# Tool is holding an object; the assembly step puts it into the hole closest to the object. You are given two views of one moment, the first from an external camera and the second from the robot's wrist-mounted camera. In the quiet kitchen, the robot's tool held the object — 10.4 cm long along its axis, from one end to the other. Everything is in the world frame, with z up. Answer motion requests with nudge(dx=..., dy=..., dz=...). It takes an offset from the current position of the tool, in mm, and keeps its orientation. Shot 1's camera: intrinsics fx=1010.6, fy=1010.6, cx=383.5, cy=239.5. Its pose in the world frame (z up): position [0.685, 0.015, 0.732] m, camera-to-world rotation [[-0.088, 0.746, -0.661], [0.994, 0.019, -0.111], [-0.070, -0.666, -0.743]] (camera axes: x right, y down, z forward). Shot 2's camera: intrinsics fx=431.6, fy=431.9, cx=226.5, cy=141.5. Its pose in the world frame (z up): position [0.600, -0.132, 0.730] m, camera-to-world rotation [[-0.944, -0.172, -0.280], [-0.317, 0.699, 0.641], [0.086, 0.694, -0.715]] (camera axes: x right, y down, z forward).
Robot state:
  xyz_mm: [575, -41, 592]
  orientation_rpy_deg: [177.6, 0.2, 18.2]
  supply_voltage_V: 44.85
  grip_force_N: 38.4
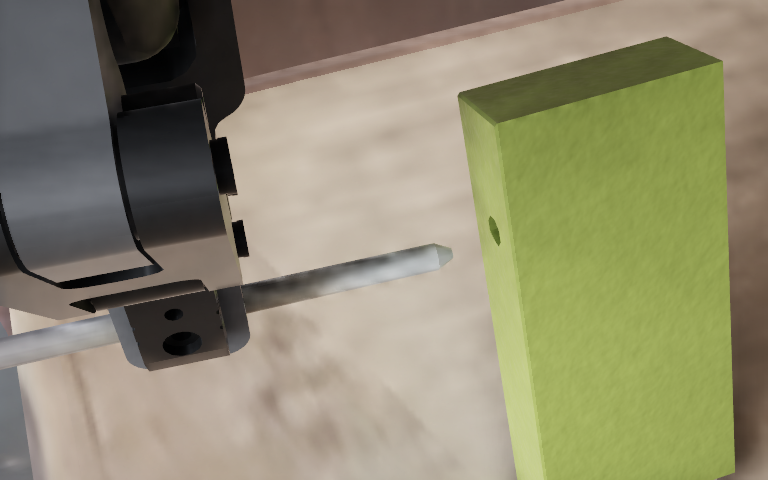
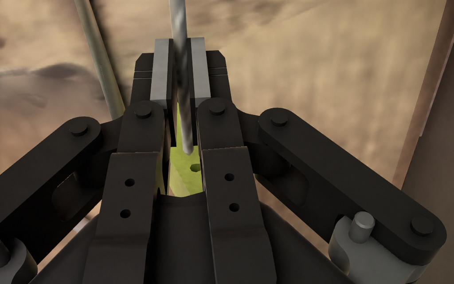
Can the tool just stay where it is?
nudge(dx=0, dy=0, dz=0)
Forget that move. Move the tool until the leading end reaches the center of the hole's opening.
nudge(dx=-6, dy=8, dz=0)
